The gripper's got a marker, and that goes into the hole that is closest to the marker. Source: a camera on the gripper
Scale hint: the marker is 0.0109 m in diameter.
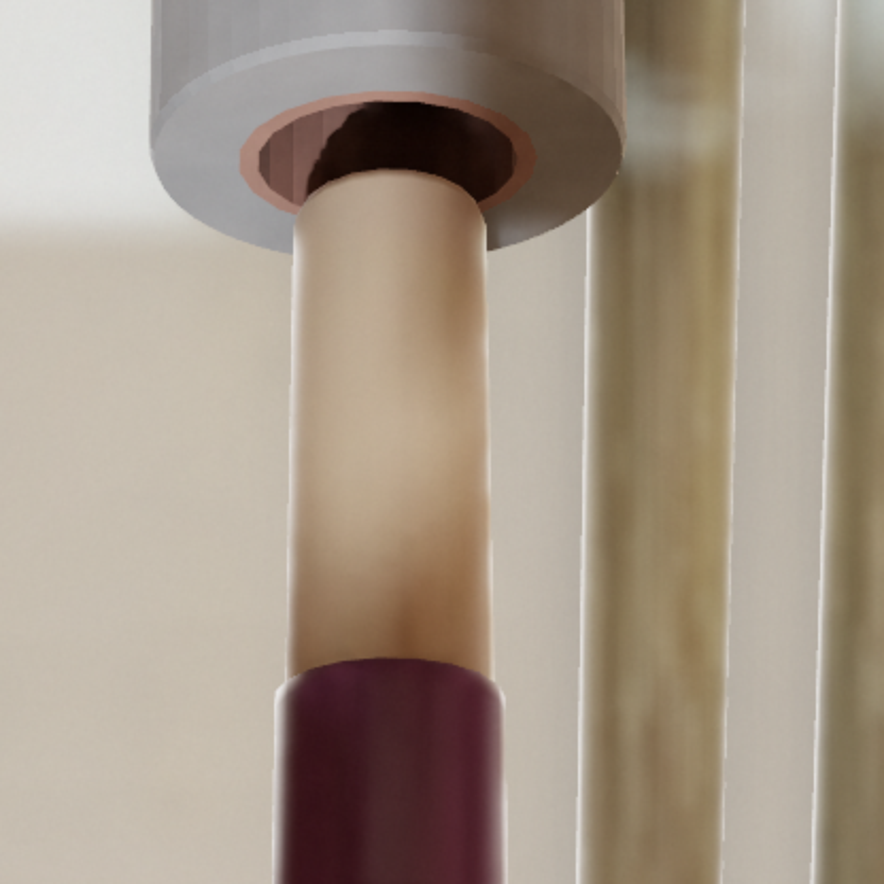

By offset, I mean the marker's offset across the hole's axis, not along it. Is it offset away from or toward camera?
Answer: Toward
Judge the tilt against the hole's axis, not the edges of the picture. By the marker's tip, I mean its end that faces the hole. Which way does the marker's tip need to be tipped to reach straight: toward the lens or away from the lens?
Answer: Toward the lens, by 6.3°.
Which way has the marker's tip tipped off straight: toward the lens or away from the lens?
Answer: Away from the lens, by 6.3°.
